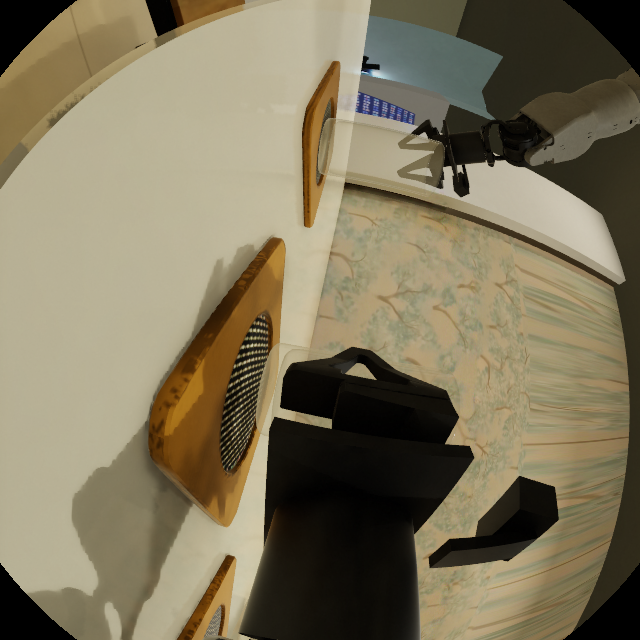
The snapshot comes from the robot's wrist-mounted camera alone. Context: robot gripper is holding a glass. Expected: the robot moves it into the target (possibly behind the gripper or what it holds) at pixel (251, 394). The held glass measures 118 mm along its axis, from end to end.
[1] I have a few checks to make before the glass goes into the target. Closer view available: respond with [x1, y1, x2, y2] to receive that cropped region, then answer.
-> [170, 290, 430, 550]
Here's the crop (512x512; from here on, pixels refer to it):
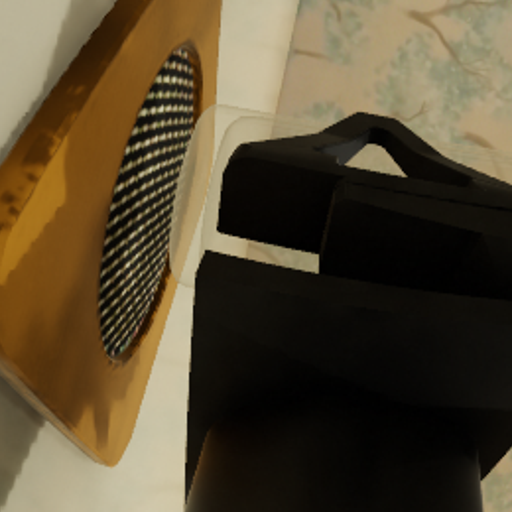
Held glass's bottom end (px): (192, 193)
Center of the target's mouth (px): (160, 206)
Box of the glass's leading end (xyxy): [166, 106, 213, 279]
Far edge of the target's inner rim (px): (186, 210)
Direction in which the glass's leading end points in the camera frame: [-0.98, -0.17, 0.04]
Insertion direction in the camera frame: [-0.98, -0.19, 0.03]
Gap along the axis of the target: 5.4 mm
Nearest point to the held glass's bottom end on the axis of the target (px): (177, 210)
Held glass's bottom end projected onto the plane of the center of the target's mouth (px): (176, 189)

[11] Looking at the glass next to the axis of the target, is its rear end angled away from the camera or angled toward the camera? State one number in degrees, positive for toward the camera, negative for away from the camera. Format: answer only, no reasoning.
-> +1

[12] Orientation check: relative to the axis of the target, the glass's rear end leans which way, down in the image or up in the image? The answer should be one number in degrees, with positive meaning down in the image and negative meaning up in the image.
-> -1

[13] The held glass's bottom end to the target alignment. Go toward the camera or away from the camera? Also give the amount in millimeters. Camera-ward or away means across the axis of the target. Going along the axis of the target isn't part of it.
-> Hard to tell from this view: somewhere between 29.0 mm toward and 17.0 mm toward. I'd look again from closer, or from another side.

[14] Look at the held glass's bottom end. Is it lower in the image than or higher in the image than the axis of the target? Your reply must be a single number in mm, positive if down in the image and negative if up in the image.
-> -6.4

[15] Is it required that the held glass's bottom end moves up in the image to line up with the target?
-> No
